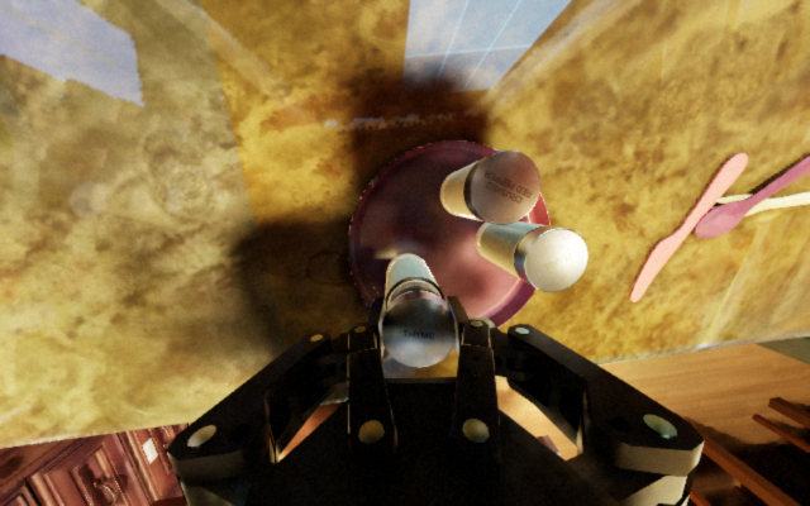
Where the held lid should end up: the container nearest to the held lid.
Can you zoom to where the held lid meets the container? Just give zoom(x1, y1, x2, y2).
zoom(340, 230, 470, 360)
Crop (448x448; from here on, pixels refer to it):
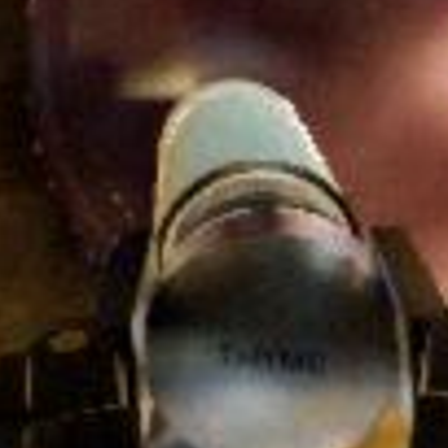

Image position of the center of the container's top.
[263, 283]

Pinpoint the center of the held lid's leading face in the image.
[269, 320]

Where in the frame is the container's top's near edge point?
[242, 193]

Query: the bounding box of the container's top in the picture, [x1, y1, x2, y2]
[167, 192, 361, 369]

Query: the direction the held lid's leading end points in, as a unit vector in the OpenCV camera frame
[0.03, -0.19, 0.98]

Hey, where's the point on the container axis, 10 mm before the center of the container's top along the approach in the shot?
[269, 308]

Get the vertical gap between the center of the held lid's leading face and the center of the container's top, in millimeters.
12

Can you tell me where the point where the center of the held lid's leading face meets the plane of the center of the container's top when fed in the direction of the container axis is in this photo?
[262, 290]

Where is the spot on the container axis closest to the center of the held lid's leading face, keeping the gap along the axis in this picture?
[270, 312]

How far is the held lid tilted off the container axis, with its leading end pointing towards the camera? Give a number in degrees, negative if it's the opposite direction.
-2

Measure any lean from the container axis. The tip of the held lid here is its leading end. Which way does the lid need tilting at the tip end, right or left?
Left

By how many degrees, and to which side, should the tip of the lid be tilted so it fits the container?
5° to the left

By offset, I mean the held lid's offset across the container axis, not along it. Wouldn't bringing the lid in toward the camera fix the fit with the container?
Yes

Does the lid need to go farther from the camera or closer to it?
Closer to the camera, by 1 mm.
